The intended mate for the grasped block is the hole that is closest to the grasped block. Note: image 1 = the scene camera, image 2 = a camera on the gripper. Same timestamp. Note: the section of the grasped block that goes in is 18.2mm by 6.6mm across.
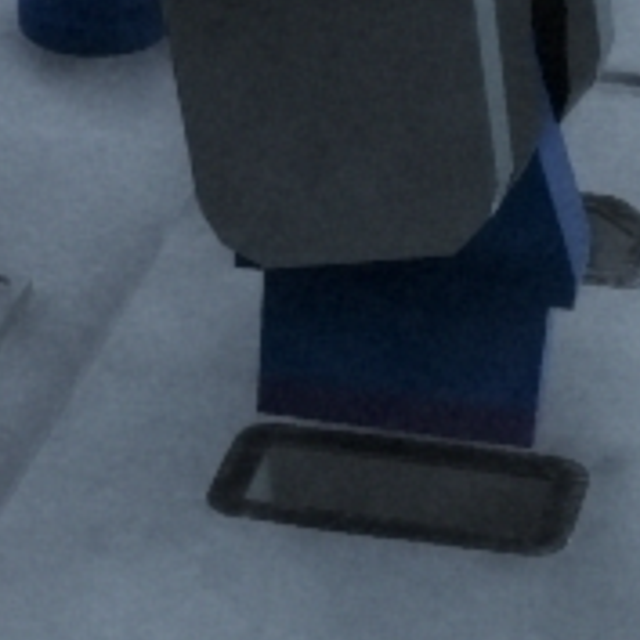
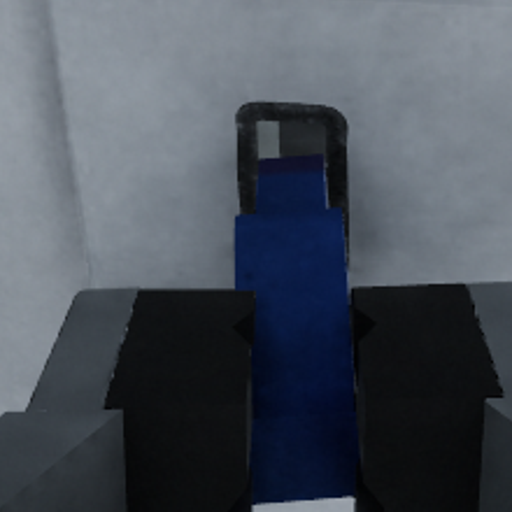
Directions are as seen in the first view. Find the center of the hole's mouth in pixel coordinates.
(398, 487)

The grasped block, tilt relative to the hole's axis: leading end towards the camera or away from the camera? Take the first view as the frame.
Towards

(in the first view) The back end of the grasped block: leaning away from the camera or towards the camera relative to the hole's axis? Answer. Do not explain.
Away

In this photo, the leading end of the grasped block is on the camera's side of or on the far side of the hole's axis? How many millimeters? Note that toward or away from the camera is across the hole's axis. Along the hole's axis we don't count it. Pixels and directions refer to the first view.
Far side, 1.5 mm

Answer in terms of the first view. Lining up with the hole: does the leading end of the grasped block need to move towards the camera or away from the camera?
Towards

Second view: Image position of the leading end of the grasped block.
(299, 226)

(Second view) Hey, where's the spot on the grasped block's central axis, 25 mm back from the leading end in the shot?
(301, 440)

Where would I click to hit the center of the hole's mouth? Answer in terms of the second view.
(293, 198)

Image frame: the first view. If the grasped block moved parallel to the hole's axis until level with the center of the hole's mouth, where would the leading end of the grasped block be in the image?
(401, 474)

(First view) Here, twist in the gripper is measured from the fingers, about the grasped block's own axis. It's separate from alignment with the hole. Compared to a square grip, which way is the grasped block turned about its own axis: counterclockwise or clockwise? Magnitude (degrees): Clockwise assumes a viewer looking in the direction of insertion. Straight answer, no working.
Counterclockwise, 6°

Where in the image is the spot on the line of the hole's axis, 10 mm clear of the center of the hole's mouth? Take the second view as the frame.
(275, 261)

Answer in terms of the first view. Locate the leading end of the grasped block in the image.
(401, 413)

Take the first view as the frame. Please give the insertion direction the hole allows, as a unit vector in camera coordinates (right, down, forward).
[-0.04, 0.83, 0.56]

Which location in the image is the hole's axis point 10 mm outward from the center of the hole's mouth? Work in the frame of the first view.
(399, 355)

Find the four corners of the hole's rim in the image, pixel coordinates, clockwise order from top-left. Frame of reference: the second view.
(254, 120), (325, 124), (329, 271), (263, 266)

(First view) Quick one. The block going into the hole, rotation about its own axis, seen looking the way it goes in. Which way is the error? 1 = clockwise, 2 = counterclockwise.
2

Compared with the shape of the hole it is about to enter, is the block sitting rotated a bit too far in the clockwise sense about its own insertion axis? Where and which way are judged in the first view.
No

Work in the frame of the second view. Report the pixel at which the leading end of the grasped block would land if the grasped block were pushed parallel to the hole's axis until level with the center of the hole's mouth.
(307, 198)

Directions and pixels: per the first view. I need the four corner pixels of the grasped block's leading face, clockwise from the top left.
(274, 377), (543, 412), (533, 449), (256, 413)
